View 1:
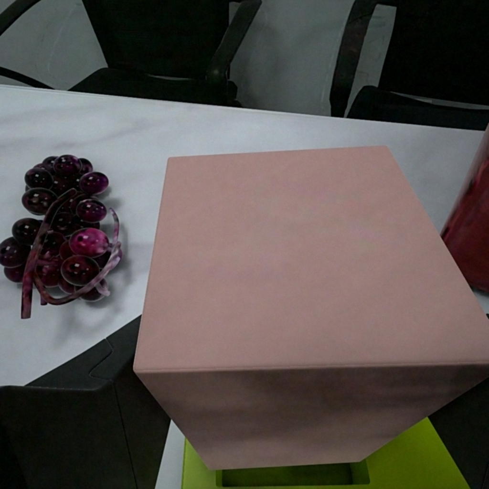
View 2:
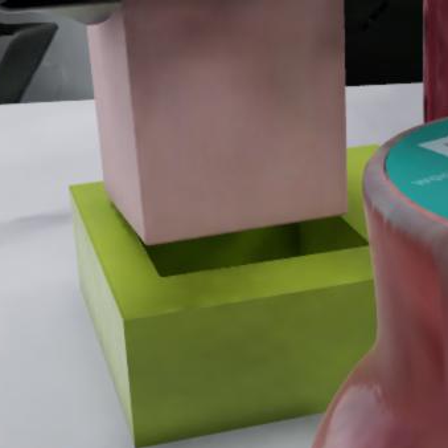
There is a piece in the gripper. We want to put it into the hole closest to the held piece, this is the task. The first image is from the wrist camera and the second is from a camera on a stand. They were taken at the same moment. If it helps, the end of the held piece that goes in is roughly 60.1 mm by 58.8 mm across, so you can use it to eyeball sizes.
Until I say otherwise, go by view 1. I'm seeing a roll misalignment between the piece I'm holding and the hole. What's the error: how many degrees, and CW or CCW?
2° CCW
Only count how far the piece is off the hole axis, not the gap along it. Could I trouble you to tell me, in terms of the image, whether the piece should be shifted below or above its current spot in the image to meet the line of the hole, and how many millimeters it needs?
Below, 5.0 mm
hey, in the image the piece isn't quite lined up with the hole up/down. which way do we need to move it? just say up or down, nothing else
down
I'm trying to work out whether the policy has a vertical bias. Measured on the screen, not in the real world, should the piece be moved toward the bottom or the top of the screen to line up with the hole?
Bottom
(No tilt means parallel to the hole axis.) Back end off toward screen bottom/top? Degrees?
Toward screen top, 5°
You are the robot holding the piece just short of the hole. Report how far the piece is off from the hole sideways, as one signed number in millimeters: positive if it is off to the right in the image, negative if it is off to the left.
-4.2 mm
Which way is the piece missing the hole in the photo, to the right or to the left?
It's missing it to the left.
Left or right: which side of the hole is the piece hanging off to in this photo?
left
